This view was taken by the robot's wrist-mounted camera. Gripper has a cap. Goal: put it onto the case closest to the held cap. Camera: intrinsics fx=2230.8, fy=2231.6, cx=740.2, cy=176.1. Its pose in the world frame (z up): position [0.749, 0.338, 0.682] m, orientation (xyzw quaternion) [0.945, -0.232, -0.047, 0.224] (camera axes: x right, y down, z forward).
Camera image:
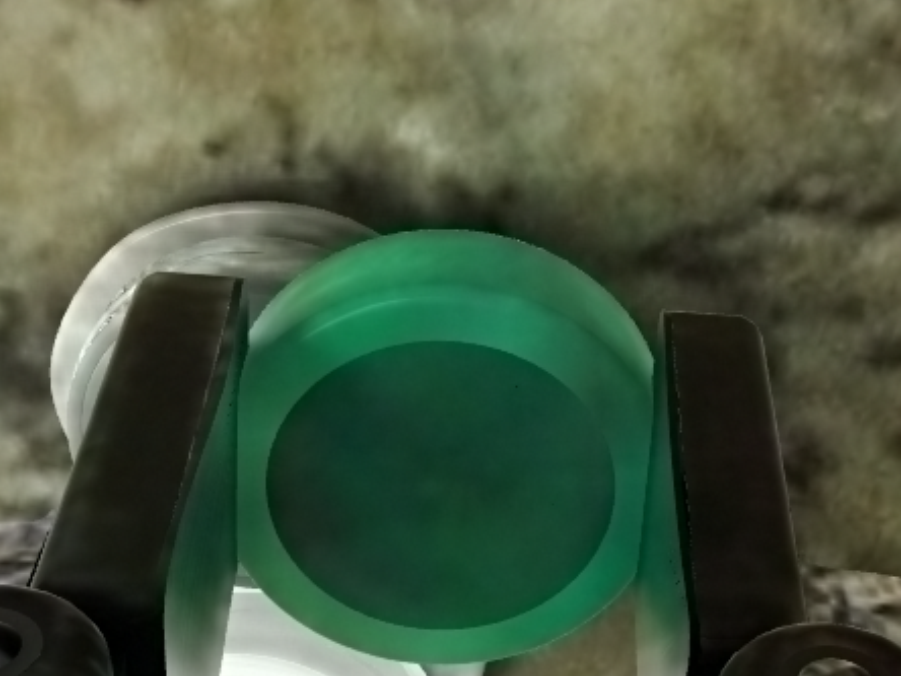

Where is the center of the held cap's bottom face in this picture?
(448, 417)

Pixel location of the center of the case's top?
(252, 441)

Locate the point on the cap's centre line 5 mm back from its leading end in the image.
(444, 456)

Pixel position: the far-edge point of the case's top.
(217, 587)

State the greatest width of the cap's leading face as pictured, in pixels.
435

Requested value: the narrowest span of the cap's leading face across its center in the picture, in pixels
365

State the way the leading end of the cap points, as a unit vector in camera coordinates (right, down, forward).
[-0.07, -0.44, 0.89]

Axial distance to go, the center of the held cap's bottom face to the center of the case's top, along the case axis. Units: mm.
1.7 mm

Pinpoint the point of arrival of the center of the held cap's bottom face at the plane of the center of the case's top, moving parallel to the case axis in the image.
(450, 404)

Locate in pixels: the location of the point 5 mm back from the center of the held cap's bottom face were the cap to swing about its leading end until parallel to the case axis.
(440, 456)

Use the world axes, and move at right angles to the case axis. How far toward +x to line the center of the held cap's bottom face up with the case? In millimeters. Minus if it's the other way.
-14.3

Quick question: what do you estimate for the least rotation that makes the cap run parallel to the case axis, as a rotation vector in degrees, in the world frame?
[-1, -3, 0]

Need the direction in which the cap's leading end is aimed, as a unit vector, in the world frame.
[-0.05, 0.03, -1.00]

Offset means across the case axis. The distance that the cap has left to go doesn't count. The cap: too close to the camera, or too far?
Too close

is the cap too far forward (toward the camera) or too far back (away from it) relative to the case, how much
too far forward, 7.0 mm

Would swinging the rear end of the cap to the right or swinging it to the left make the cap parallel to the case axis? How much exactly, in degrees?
3° left

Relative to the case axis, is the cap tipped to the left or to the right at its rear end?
right

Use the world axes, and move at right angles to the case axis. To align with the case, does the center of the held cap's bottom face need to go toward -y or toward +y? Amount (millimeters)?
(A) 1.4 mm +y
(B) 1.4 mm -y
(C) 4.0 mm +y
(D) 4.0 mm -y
C
